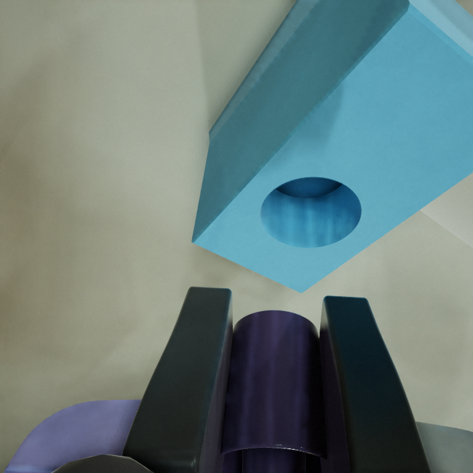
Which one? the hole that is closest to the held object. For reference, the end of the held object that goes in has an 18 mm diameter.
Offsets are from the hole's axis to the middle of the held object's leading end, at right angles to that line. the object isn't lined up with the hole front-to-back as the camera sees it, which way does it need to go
forward, toward the camera
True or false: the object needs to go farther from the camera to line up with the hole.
False
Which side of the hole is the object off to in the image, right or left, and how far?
Left, 7.3 mm
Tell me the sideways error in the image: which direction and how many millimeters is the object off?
Left, 7.3 mm
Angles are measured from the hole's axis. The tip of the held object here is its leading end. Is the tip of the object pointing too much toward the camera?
No
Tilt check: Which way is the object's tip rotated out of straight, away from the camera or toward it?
The tip is rotated 2° away from the camera.
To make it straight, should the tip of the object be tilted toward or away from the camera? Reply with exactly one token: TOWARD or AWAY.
TOWARD
